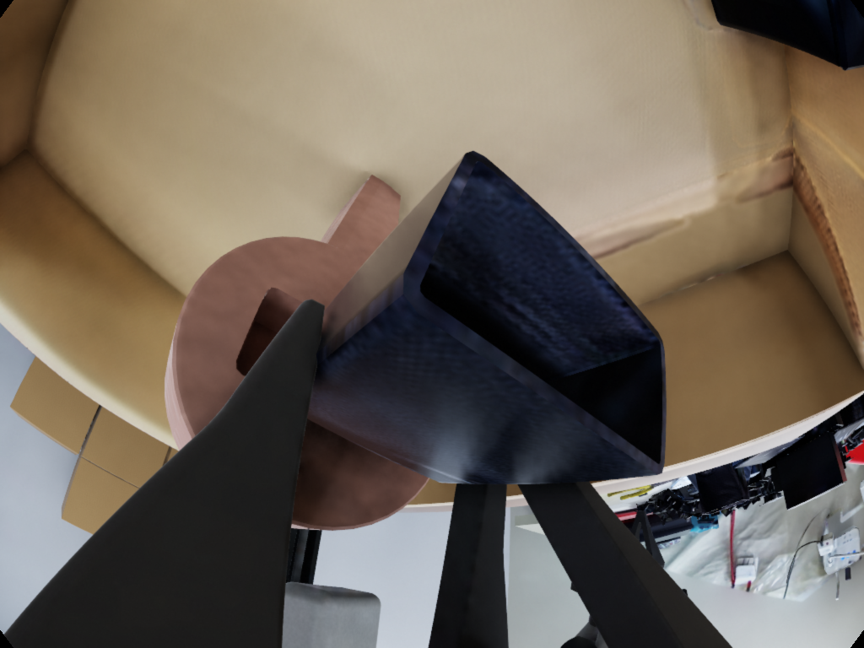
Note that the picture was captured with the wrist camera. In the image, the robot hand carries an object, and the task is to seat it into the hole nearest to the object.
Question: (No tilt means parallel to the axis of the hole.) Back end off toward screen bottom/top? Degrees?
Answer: Toward screen bottom, 2°
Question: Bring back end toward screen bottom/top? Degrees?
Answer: Toward screen top, 2°
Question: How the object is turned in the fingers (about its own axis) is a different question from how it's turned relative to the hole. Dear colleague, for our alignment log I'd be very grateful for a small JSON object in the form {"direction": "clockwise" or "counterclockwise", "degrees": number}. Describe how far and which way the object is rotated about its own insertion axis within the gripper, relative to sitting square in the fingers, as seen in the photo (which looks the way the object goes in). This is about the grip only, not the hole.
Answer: {"direction": "clockwise", "degrees": 8}
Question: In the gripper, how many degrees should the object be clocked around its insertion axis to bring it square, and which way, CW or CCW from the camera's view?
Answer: 8° CCW
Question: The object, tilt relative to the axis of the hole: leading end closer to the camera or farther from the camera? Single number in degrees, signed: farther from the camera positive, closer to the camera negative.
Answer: 14
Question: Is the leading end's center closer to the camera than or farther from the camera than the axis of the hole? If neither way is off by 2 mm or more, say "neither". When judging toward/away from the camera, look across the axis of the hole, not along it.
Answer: neither
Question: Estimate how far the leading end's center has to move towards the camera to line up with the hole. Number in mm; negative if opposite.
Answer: 0.5
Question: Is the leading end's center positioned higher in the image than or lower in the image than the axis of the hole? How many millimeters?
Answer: Lower, 12.7 mm
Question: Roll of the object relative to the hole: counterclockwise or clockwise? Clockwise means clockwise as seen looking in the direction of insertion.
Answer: Clockwise
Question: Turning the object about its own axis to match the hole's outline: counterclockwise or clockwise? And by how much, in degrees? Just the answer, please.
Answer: Counterclockwise, 8°
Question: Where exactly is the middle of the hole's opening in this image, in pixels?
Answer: (334, 366)
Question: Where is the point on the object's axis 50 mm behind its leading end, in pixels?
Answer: (582, 329)
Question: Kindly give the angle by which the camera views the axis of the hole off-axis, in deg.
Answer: 36°
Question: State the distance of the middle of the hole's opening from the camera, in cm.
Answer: 8.6 cm
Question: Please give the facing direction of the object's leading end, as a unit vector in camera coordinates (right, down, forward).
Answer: [-0.54, 0.32, 0.78]
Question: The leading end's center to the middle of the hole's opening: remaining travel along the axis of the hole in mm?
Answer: 8.5 mm
